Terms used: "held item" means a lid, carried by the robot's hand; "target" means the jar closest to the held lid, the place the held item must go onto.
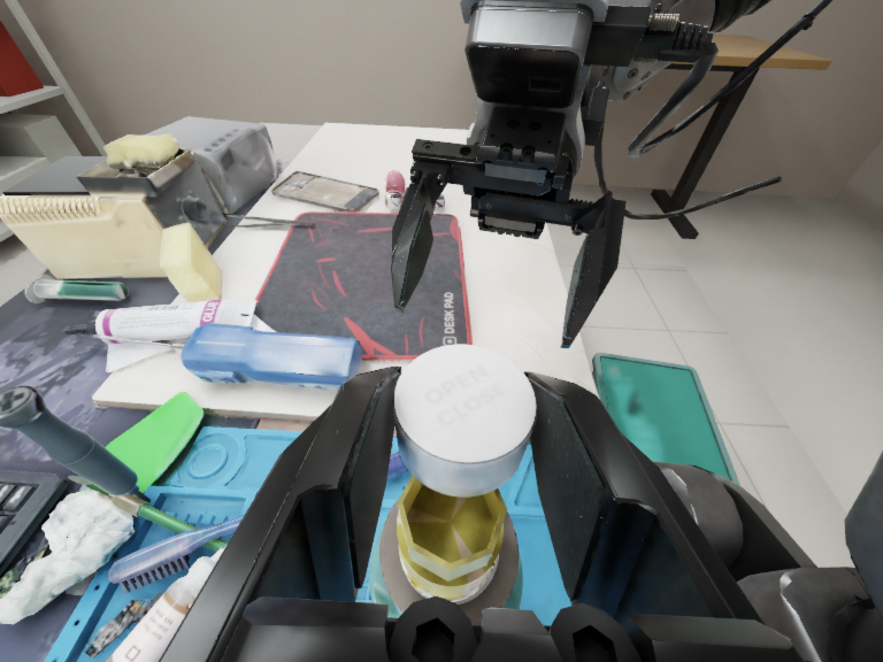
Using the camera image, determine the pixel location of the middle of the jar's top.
(452, 505)

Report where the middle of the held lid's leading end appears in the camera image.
(460, 432)

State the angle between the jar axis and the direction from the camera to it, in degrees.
18°

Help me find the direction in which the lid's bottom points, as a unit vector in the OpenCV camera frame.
[-0.02, 0.72, 0.70]

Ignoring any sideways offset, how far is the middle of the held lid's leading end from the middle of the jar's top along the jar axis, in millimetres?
16.2 mm

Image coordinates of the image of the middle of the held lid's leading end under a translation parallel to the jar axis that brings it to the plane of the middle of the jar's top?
(457, 458)

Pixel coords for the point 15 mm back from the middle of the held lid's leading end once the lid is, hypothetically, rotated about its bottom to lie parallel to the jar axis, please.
(464, 401)

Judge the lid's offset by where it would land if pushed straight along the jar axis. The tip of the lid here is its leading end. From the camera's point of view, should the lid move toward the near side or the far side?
Toward the near side.

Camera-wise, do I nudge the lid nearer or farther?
nearer
